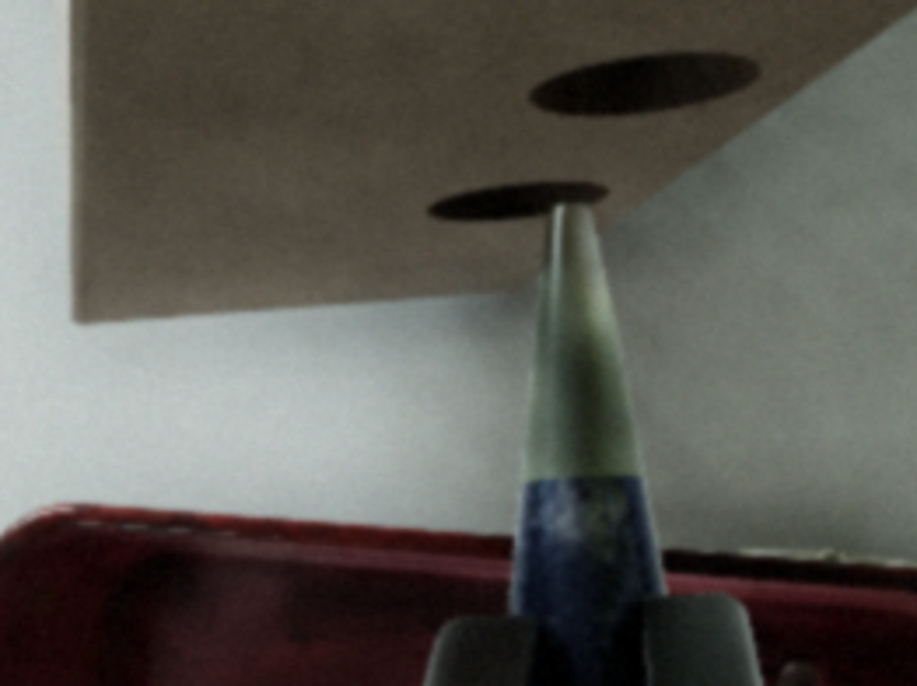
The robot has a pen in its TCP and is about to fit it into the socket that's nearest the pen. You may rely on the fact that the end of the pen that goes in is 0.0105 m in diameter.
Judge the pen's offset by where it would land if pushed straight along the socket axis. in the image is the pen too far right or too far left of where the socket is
too far left
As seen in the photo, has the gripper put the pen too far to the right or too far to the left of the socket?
It has put it too far to the left.
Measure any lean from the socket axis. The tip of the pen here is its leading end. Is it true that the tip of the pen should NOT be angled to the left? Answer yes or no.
no
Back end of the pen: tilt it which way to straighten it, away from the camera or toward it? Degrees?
Away from the camera, 2°
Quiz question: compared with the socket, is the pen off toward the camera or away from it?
Away from it
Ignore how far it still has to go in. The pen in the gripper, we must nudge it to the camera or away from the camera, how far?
To the camera, 4.5 mm.
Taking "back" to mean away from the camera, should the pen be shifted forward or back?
forward
